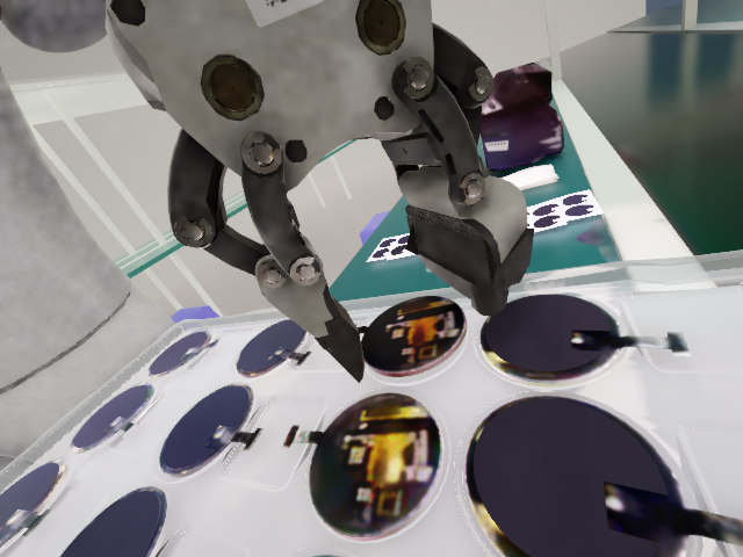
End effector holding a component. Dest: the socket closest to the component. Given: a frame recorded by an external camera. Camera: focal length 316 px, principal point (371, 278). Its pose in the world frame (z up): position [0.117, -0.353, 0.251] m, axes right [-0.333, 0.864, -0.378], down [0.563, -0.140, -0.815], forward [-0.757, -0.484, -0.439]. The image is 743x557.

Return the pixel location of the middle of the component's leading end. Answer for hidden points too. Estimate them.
(412, 334)

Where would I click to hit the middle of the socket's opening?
(411, 338)

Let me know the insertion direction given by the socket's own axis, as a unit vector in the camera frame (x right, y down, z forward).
[0.38, 0.81, 0.44]

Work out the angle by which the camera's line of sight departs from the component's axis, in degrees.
52.5°

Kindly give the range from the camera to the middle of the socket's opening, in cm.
14.5 cm

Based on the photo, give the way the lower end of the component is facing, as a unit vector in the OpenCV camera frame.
[0.40, 0.81, 0.43]

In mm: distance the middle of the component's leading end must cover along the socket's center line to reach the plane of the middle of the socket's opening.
7 mm

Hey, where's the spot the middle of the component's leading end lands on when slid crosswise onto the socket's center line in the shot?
(406, 327)

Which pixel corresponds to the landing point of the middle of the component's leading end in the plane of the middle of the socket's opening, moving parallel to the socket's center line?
(417, 346)

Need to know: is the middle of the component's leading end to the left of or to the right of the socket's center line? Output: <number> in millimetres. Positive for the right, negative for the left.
1

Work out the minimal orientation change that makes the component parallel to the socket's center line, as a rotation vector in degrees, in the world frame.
[-1, 0, 0]

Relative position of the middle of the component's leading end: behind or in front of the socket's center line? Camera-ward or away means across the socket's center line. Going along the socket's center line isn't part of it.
in front

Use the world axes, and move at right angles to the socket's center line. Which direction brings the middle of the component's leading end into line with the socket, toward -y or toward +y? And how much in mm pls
-y, 4 mm

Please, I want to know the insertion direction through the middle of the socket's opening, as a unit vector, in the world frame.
[0.00, 0.00, -1.00]

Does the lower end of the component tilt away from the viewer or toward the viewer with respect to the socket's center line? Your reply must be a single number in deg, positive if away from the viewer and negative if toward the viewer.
-0.7

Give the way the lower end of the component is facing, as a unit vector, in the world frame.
[0.00, 0.02, -1.00]

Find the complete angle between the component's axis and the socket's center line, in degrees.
1.3°
